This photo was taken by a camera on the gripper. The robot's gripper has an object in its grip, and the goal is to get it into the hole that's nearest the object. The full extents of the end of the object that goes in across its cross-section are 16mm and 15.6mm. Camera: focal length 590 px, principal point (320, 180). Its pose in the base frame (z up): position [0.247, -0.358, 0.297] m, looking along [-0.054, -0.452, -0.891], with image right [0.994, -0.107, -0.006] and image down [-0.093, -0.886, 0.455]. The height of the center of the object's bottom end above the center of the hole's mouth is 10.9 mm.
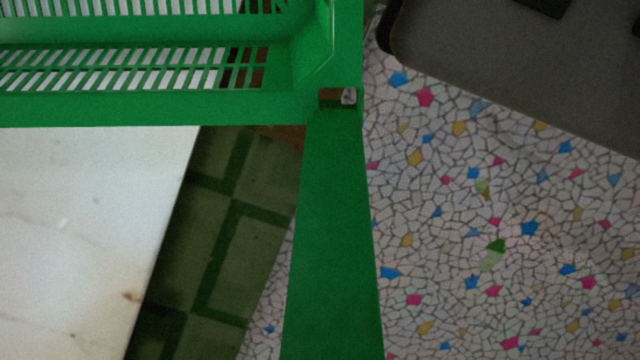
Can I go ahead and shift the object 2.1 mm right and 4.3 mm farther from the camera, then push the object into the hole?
No. That move goes the wrong way. Shift the object 2.1 mm right and 4.3 mm closer to the camera. Then push it straight in.
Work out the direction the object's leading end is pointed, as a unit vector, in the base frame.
[0.02, 0.01, -1.00]
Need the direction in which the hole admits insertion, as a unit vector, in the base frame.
[0.00, 0.00, -1.00]
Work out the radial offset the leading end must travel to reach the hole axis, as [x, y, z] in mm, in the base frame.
[2.2, 4.2, 0.0]
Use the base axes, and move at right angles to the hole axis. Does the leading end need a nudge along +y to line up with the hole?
yes
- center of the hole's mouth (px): (339, 107)
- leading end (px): (335, 128)
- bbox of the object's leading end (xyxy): [313, 108, 355, 147]
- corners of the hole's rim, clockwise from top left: (318, 87), (360, 87), (359, 126), (318, 126)
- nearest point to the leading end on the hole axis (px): (339, 117)
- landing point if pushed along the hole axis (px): (334, 118)
